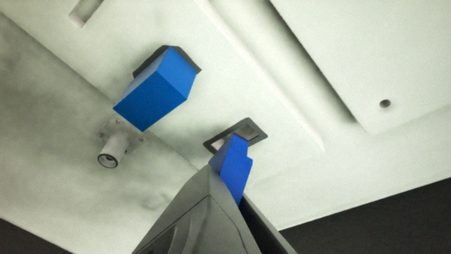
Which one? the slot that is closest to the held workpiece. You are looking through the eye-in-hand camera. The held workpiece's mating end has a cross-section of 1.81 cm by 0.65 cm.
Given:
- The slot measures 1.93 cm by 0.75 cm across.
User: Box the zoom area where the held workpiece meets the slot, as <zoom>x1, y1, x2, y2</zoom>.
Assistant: <zoom>190, 100, 290, 200</zoom>
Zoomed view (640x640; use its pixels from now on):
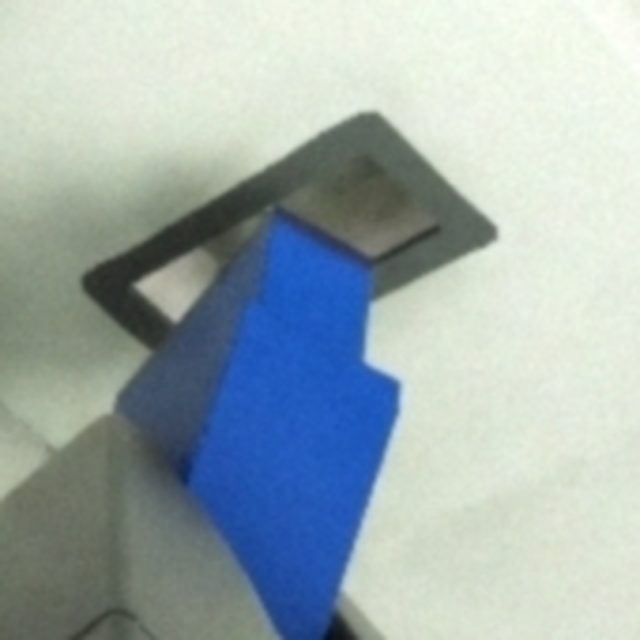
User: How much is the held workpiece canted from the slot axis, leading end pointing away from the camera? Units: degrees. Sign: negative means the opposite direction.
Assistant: 3.8
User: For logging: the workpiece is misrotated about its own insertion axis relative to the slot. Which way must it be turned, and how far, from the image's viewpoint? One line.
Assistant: clockwise 18.3 degrees
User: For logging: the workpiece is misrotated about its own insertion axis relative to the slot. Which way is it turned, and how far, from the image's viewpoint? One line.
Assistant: counterclockwise 18.3 degrees
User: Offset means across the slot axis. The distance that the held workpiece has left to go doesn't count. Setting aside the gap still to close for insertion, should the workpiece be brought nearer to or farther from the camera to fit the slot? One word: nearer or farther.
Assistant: farther
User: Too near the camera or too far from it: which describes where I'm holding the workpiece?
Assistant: Too near the camera.
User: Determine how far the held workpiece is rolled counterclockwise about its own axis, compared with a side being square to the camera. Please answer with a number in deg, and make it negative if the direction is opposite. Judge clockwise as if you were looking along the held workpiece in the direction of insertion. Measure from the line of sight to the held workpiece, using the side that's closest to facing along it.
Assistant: -23.7
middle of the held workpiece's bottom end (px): (240, 330)
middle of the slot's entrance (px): (279, 260)
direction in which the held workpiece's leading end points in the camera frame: [0.13, -0.60, 0.79]
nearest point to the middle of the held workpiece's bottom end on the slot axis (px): (268, 343)
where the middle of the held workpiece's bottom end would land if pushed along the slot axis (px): (253, 247)
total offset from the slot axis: 2 mm
